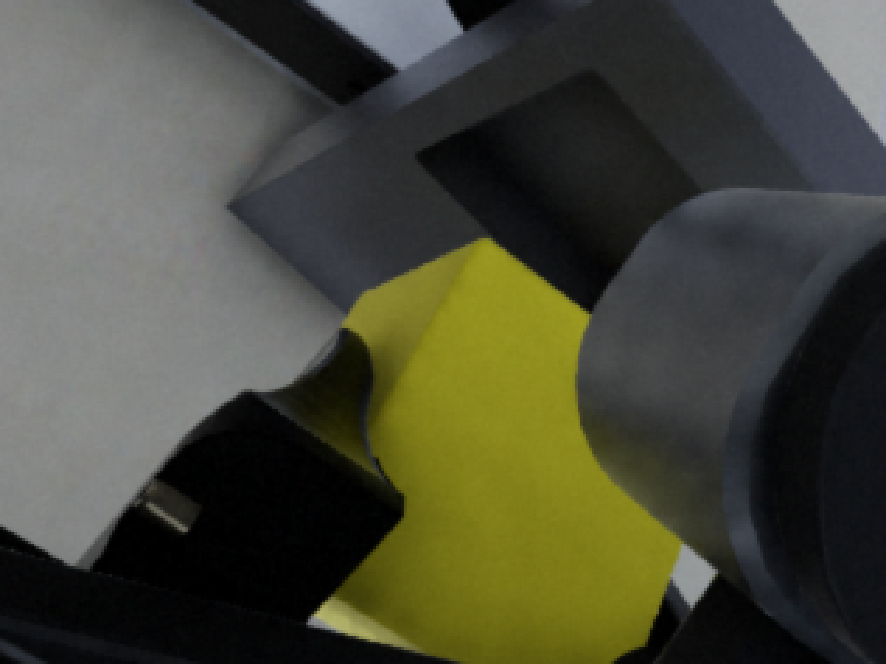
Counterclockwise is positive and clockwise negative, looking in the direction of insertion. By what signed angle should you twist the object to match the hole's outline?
-8°
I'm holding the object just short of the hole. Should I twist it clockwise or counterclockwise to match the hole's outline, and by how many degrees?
Clockwise, 8 degrees.
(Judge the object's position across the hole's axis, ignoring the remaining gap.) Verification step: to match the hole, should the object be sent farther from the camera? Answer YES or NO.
NO
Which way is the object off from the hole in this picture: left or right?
right
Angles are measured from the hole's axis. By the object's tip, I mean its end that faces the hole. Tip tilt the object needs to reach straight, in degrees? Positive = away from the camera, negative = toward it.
+8°
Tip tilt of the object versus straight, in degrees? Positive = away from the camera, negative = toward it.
-8°
